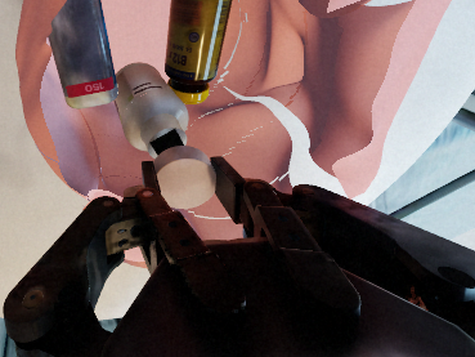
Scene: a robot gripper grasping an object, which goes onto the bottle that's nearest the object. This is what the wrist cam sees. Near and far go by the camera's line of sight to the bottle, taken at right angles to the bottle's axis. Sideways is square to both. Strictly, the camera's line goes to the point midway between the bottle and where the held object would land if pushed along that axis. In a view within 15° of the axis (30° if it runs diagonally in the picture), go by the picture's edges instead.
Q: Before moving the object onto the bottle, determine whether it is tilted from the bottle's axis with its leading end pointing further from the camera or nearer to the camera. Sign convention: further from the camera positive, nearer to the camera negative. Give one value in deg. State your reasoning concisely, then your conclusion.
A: Leading end at (180, 171)
10 mm back along its center line: (183, 181)
If it were straight, that would be at (187, 183)
The difference has a component of 2.3 px nearer to the camera
At about 1.02 px/mm, that's 2.3 / 1.02 = 2.3 mm
Its tail end leans asin(2.3 / 10) = 13° that way, so its leading end points further from the camera
So: +13
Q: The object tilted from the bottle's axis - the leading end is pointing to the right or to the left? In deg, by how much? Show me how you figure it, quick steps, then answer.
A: Leading end at (180, 171)
10 mm back along its center line: (183, 181)
If it were straight, that would be at (187, 183)
The difference has a component of 2.3 px to the left
At about 1.64 px/mm, that's 2.3 / 1.64 = 1.4 mm
Its tail end leans asin(1.4 / 10) = 8° that way, so its leading end points to the right
So: right, 8°
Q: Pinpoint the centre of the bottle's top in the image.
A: (167, 144)
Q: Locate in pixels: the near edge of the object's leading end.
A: (169, 148)
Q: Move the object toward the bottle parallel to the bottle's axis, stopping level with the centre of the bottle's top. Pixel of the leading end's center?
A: (166, 144)
